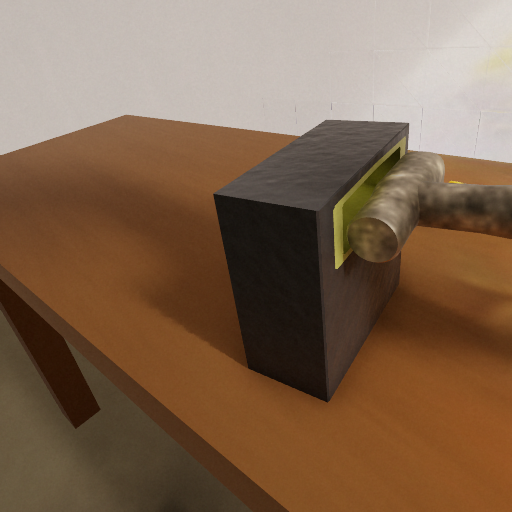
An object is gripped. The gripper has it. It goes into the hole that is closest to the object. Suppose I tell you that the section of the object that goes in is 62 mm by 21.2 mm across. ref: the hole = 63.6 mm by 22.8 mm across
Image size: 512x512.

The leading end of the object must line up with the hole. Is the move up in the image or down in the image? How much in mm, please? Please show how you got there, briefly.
Leading end at (373, 199), hole at (374, 195)
Gap along the axis ≈ 0.7 mm
Pushed straight in, it lands at (371, 199)
Its miss has a component of 4.0 px down in the image
Scale that way ≈ 2.46 px/mm
Offset = 4.0 / 2.46 = 1.6 mm
=> 1.6 mm up
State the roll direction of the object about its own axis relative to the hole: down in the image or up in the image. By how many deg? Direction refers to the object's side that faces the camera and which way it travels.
1° down
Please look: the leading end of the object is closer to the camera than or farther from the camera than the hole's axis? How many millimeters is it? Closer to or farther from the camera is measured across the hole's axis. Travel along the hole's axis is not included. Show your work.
Leading end at (373, 199), hole at (374, 195)
Gap along the axis ≈ 0.7 mm
Pushed straight in, it lands at (371, 199)
Its miss has a component of 2.0 px closer to the camera
Scale that way ≈ 0.78 px/mm
Offset = 2.0 / 0.78 = 2.6 mm
=> 2.6 mm closer
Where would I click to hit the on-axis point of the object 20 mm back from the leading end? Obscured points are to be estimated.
(424, 204)
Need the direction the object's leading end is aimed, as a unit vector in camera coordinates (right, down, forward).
[-0.82, -0.16, 0.55]
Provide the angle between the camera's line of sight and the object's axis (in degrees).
71
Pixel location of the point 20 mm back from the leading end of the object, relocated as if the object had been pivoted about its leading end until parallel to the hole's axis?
(424, 206)
